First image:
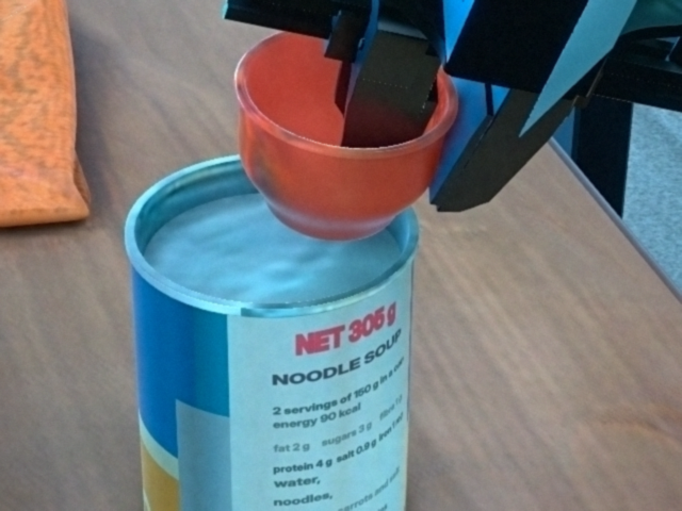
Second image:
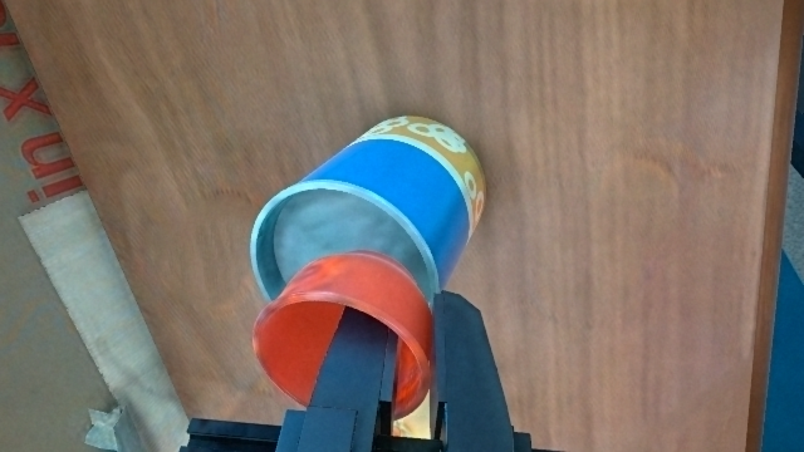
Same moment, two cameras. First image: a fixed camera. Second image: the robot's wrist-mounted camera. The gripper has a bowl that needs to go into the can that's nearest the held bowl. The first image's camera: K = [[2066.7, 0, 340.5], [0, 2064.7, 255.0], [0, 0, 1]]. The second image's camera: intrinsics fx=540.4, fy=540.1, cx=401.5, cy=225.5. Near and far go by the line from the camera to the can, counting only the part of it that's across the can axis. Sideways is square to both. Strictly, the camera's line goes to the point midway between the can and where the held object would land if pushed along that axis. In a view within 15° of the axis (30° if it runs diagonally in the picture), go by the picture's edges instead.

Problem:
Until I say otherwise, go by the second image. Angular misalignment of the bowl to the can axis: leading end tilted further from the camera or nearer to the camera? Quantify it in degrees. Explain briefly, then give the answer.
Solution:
Leading end at [372, 285]
10 mm back along its center line: [363, 307]
If it were straight, that would be at [359, 303]
The difference has a component of 1.5 px further from the camera
At about 2.65 px/mm, that's 1.5 / 2.65 = 0.6 mm
Its rear end leans asin(0.6 / 10) = 3° that way, so its leading end points nearer to the camera
=> nearer, 3 deg
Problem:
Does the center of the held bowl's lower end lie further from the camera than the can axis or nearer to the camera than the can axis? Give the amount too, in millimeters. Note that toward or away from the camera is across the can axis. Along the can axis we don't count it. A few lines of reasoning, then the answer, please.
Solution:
The second image: leading end at [372, 285], can at [338, 277]
The first image: leading end at [329, 204], can at [272, 225]
Let g be the gap along the axis, d the offset away from the second image's camera, and s the offset to the right in the second image
s ≈ 9.7 mm
In the second image it looks -4.7 mm out along the axis: 0.66 g + 0.75 d - 0.03 s = -4.7
In the first image it looks 4.4 mm out along the axis: 0.85 g - 0.47 d - 0.25 s = 4.4
Solving: g = 3.2 mm, d = -8.7 mm
=> nearer, 8.7 mm
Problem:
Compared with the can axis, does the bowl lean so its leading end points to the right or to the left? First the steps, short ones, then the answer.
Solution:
Leading end at [372, 285]
10 mm back along its center line: [363, 307]
If it were straight, that would be at [359, 303]
The difference has a component of 5.2 px to the right
At about 3.51 px/mm, that's 5.2 / 3.51 = 1.5 mm
Its rear end leans asin(1.5 / 10) = 9° that way, so its leading end points to the left
=> left
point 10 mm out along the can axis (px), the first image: [271, 185]
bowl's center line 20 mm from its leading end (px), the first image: [340, 131]
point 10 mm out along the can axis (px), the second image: [324, 294]
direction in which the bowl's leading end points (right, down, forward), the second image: [0.24, -0.55, 0.80]
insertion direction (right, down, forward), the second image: [0.33, -0.43, 0.84]
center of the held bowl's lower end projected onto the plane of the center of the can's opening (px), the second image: [376, 280]
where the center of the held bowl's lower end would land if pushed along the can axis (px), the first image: [329, 217]
